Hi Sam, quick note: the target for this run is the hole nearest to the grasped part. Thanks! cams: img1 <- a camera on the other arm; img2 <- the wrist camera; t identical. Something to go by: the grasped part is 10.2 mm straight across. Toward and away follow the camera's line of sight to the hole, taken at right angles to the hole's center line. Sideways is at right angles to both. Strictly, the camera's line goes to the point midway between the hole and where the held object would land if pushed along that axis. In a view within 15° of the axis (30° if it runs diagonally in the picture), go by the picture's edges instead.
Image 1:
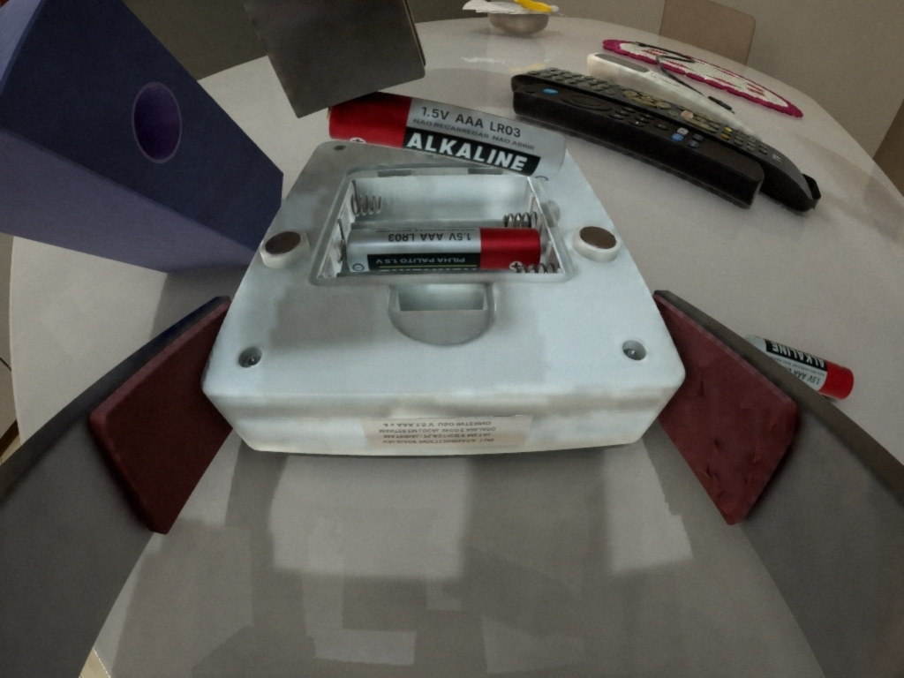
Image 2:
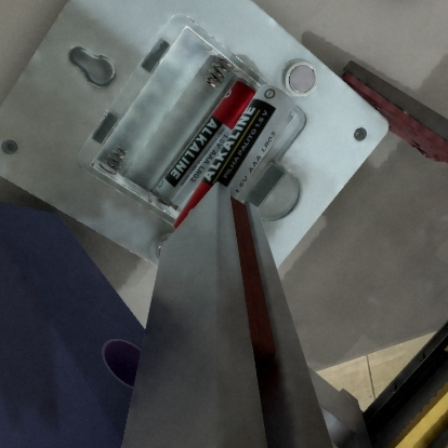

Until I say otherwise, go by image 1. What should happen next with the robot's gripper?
Tilt the grasped part's back end 13° toward the top of the picture and 4° toward the viewer, pivoting on its leading end. Shift the grasped part 5.0 mm toward the top of the picture and 6.7 mm toward the viewer. Then slide it straight in.
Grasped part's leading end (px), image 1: (328, 112)
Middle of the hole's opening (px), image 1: (158, 122)
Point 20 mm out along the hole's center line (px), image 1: (247, 98)
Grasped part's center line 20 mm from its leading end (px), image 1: (435, 128)
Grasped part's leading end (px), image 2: (186, 240)
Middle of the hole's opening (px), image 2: (130, 363)
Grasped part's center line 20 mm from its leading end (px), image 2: (228, 173)
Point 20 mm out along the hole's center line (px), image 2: (176, 303)
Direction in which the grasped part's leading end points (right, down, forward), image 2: [-0.53, 0.84, -0.08]
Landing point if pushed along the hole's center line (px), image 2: (113, 338)
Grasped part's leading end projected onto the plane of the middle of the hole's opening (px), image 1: (180, 140)
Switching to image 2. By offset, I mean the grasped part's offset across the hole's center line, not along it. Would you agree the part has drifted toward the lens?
No
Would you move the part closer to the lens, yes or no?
Yes
